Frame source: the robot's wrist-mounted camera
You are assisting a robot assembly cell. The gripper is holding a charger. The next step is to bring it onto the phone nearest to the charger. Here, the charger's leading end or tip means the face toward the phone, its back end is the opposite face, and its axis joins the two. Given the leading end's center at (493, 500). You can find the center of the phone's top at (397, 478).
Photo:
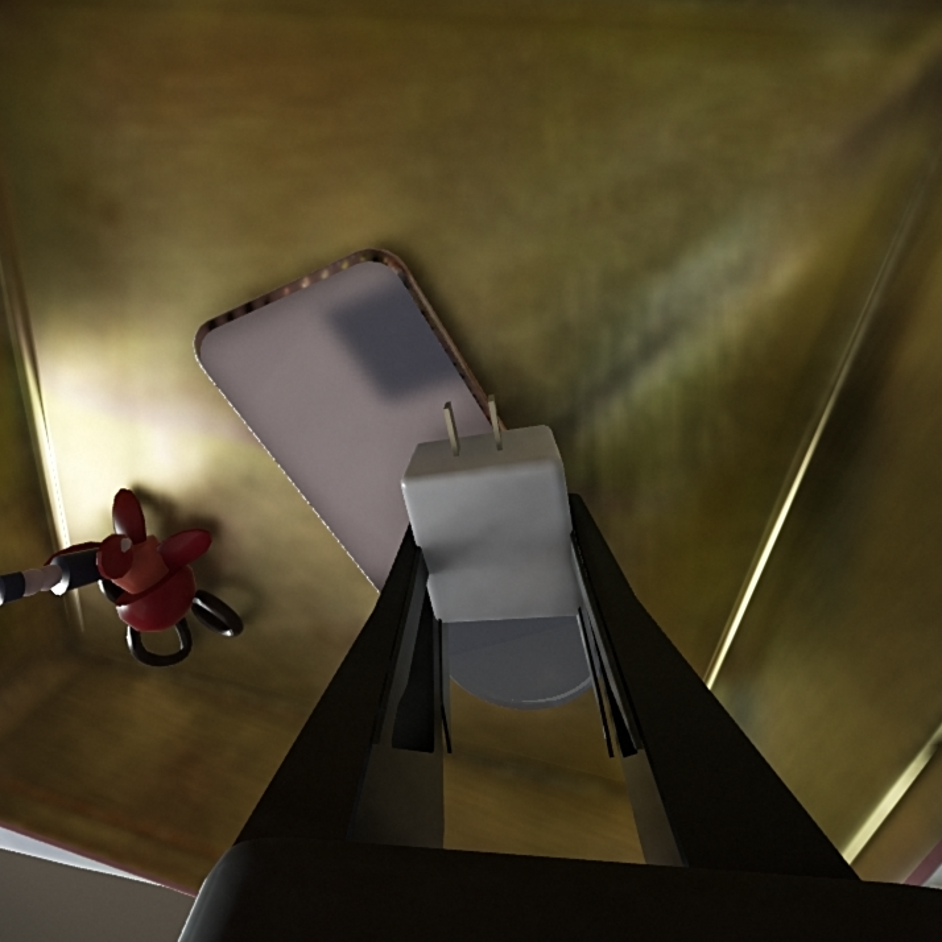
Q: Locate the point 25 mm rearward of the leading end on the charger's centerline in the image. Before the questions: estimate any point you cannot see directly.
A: (493, 550)
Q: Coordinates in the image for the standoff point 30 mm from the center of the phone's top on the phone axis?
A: (372, 532)
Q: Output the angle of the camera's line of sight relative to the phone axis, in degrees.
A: 31°
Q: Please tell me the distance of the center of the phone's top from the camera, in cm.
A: 14.3 cm
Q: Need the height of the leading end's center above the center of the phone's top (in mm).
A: 2.1 mm
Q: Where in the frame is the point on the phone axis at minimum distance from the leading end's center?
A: (396, 481)
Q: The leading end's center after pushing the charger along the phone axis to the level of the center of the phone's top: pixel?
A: (493, 496)
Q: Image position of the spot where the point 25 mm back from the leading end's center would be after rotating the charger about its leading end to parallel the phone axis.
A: (492, 550)
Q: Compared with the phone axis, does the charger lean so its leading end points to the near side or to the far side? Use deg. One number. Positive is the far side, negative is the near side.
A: 0
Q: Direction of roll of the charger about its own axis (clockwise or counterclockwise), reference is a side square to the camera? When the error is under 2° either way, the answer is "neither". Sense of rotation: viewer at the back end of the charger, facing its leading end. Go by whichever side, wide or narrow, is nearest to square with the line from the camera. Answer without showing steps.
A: Counterclockwise
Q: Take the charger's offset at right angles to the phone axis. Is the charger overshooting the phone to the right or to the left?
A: right
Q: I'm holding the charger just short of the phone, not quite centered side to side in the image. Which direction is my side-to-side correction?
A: Leftward.
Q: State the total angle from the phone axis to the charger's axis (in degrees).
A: 1°
